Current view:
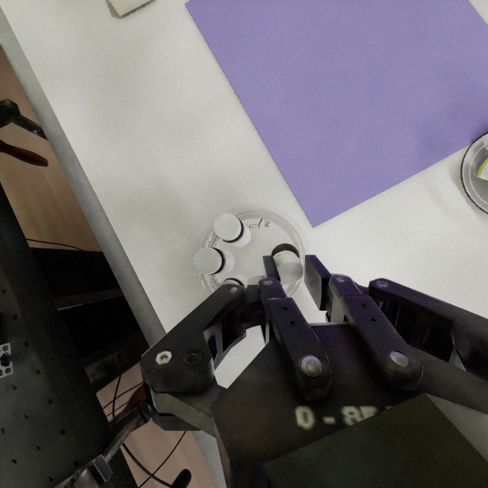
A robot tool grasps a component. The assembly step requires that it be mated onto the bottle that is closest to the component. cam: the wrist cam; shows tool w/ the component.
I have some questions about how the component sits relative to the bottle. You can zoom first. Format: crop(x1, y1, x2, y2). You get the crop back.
crop(250, 230, 350, 330)
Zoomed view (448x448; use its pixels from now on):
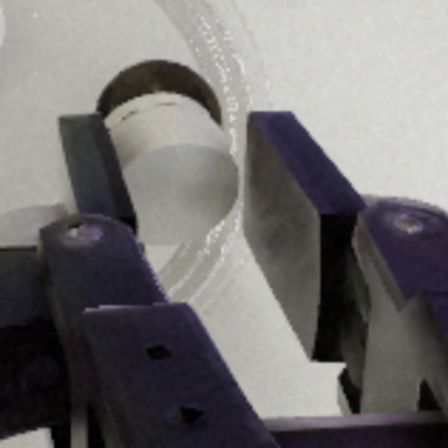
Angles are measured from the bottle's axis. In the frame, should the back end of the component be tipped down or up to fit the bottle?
up
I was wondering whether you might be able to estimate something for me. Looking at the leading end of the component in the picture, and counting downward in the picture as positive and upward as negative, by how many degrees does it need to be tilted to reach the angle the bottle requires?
+38°
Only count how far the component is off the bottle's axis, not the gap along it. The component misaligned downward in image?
Yes
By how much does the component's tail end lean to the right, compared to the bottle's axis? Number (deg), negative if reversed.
12
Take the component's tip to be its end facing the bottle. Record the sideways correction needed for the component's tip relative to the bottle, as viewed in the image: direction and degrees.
Right, 12°
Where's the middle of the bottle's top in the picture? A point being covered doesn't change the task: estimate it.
(160, 122)
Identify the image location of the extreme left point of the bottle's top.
(108, 122)
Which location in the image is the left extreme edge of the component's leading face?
(91, 151)
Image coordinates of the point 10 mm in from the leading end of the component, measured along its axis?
(168, 182)
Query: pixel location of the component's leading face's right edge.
(214, 134)
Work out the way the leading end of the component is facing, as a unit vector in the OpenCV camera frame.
[-0.11, -0.56, 0.82]
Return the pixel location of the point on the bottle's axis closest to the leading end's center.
(163, 120)
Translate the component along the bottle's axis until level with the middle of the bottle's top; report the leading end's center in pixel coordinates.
(150, 143)
